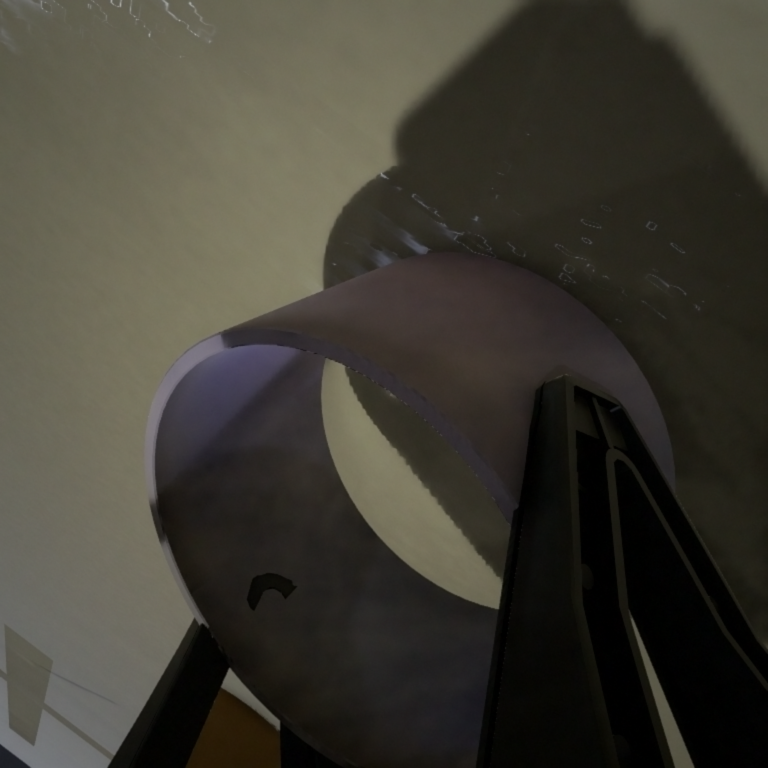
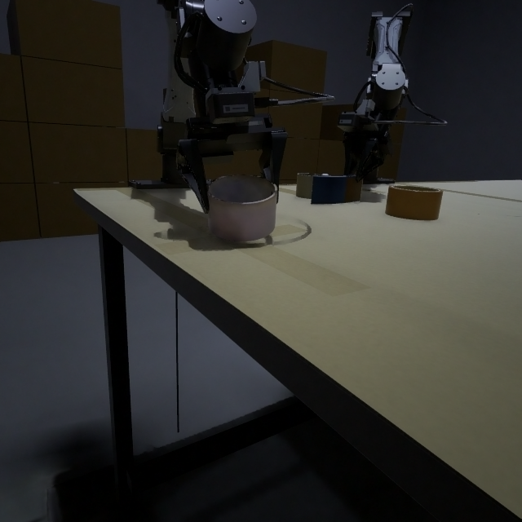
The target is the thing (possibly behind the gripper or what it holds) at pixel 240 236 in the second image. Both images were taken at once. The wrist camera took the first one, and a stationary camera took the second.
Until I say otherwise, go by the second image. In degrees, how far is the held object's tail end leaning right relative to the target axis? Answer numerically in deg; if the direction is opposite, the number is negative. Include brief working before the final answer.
Leading end at (241, 224)
30 mm back along its center line: (241, 201)
If it were straight, that would be at (242, 199)
The difference has a component of 0.8 px left
At about 0.84 px/mm, that's 0.8 / 0.84 = 1.0 mm
Its tail end leans asin(1.0 / 30) = 2° that way, so its leading end points right
Answer: -2
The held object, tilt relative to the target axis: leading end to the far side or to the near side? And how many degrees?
far side, 18°
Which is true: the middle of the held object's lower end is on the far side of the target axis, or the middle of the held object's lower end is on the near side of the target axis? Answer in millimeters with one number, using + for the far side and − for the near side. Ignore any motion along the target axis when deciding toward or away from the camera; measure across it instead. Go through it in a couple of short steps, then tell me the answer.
The second image: leading end at (241, 224), target at (240, 236)
The first image: leading end at (467, 450), target at (500, 396)
Let g be the gap along the axis, d the offset away from the second image's camera, and s the offset to the right in the second image
s ≈ 1.6 mm
In the second image it looks 15.9 mm out along the axis: 0.97 g + 0.24 d = 15.9
In the first image it looks -0.4 mm across the axis (right is positive): 0.74 d - 0.67 s = -0.4
Solving: g = 16.2 mm, d = 0.9 mm
Answer: 0.9
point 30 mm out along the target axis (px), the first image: (443, 494)
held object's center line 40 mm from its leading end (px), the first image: (349, 552)
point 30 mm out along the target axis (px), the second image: (241, 212)
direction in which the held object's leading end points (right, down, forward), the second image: [-0.03, 0.82, 0.57]
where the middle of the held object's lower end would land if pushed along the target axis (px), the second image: (241, 236)
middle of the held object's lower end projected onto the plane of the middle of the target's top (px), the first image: (496, 400)
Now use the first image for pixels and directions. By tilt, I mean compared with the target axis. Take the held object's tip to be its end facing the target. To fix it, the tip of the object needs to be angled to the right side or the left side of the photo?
It needs to be angled to the left side.
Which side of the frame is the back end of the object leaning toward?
Left
